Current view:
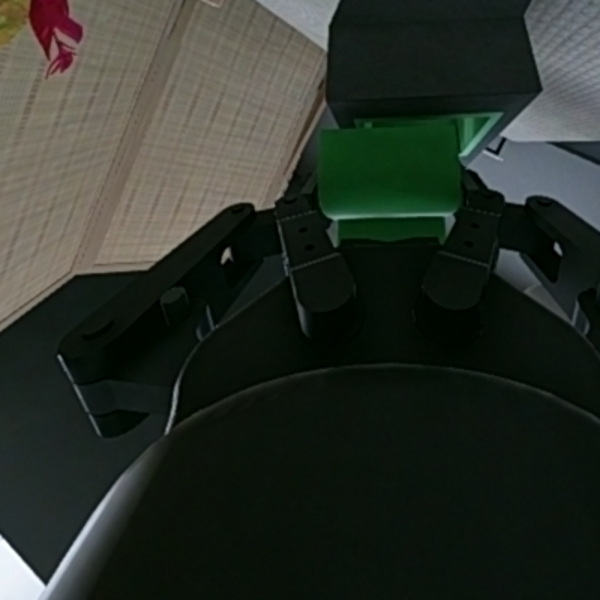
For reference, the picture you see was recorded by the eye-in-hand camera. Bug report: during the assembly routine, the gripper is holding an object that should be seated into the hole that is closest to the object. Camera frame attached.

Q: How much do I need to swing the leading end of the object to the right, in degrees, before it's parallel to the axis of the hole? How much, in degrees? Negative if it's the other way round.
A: -1

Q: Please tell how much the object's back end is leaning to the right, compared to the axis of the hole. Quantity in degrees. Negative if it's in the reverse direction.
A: -1
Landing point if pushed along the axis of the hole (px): (387, 135)
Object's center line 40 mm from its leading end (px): (390, 222)

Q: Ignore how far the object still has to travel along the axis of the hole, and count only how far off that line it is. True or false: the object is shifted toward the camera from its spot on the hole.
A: True

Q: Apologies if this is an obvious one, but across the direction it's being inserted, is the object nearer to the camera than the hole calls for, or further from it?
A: nearer
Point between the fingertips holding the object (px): (389, 179)
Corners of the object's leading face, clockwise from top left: (318, 129), (455, 125), (436, 162), (342, 165)

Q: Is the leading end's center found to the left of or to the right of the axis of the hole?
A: Left

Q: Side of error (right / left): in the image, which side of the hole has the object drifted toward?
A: Left
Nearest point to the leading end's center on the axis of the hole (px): (422, 153)
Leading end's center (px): (388, 149)
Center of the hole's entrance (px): (421, 141)
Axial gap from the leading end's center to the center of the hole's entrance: 8 mm
